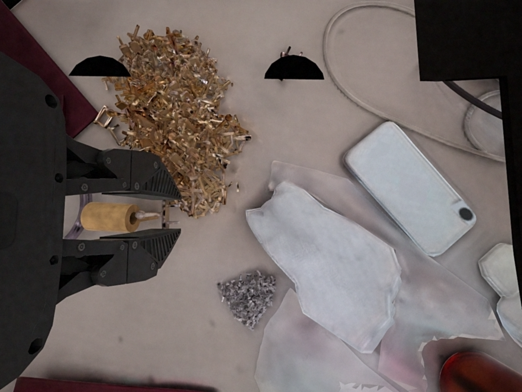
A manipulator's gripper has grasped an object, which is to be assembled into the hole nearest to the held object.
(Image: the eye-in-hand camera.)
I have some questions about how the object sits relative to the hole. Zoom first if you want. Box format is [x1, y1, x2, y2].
[90, 170, 190, 270]
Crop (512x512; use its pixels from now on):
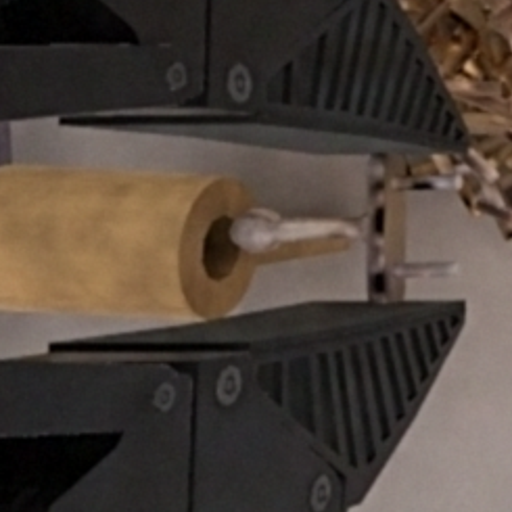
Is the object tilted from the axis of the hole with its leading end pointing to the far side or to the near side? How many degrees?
Far side, 4 degrees
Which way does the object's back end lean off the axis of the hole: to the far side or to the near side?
Near side
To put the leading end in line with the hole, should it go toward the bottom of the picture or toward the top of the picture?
Down
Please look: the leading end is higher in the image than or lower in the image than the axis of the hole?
Higher
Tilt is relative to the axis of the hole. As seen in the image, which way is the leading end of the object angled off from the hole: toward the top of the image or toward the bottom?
bottom
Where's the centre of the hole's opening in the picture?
(221,248)
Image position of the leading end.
(237,231)
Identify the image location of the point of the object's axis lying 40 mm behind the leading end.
(459,225)
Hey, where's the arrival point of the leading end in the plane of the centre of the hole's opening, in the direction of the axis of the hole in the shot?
(224,230)
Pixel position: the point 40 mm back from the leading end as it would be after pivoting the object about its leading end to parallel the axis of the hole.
(465,244)
